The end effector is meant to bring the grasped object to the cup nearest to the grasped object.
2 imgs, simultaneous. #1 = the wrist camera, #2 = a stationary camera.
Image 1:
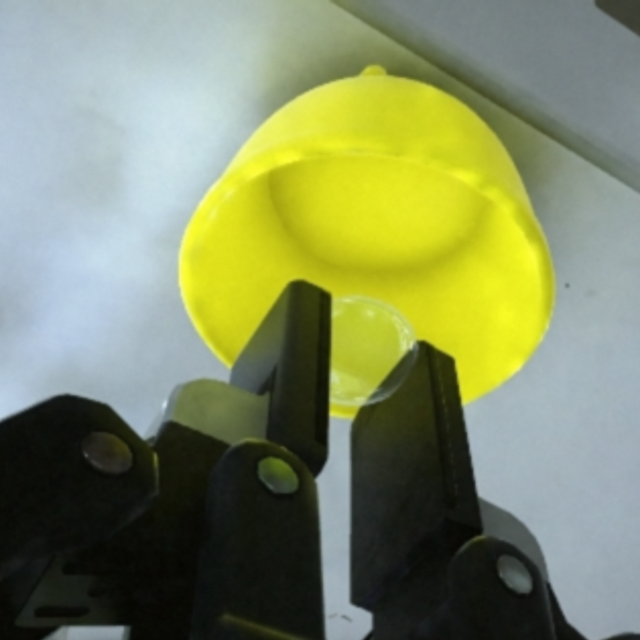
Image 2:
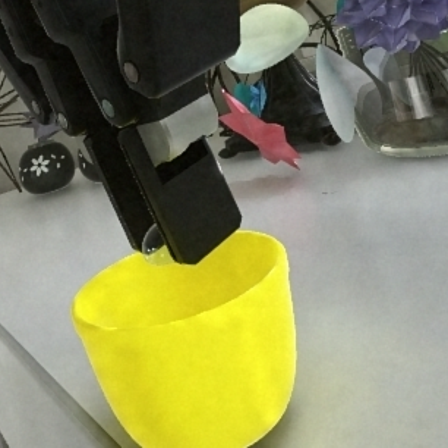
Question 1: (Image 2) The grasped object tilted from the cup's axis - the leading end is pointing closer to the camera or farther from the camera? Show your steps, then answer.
If it were straight, the grasped object would be seen about 73° from end-on
It's seen about 68° from end-on
Its back end leans 73 - 68 = 5° closer to the camera, so its leading end points farther from the camera
Answer: Farther
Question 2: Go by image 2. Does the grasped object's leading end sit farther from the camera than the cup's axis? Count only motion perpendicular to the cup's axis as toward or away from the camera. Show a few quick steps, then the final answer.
Image 2: leading end at x=178, y=248, cup at x=176, y=271
Image 1: leading end at x=353, y=341, cup at x=360, y=304
Let g be the gap along the axis, d the offset away from image 2's camera, and s the offset to the right in image 2
s ≈ 2.2 mm
In image 2 it looks 5.4 mm out along the axis: 0.95 g + 0.32 d = 5.4
In image 1 it looks -0.3 mm across the axis (right is positive): 0.57 d - 0.82 s = -0.3
Solving: g = 4.8 mm, d = 2.6 mm
Answer: Yes
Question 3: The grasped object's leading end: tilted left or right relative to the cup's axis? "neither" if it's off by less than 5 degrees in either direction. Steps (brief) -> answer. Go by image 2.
Leading end at x=178, y=248
10 mm back along its center line: x=163, y=215
If it were straight, that would be at x=169, y=211
The difference has a component of 6.3 px left
At about 3.59 px/mm, that's 6.3 / 3.59 = 1.8 mm
Its back end leans asin(1.8 / 10) = 10° that way, so its leading end points right
Answer: Right
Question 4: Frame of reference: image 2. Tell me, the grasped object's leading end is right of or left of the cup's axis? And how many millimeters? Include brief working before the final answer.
Leading end at x=178, y=248, cup at x=176, y=271
Gap along the axis ≈ 4.8 mm
Pushed straight in, it lands at x=183, y=266
Its miss has a component of 8.2 px right
Scale that way ≈ 3.67 px/mm
Offset = 8.2 / 3.67 = 2.2 mm
Answer: 2.2 mm right
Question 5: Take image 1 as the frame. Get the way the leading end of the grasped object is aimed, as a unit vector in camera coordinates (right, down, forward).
[0.04, -0.62, 0.79]
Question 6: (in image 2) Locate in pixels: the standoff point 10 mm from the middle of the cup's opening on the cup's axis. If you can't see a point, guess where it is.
x=166, y=234
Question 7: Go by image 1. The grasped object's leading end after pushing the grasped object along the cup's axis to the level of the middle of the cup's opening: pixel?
x=356, y=319
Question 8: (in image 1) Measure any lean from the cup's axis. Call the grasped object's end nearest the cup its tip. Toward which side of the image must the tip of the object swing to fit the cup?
Right
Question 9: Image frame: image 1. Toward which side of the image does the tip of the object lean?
Left
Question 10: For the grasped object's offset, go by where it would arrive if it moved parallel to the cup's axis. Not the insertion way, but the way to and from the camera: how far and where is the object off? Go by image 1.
3.5 mm too far from the camera
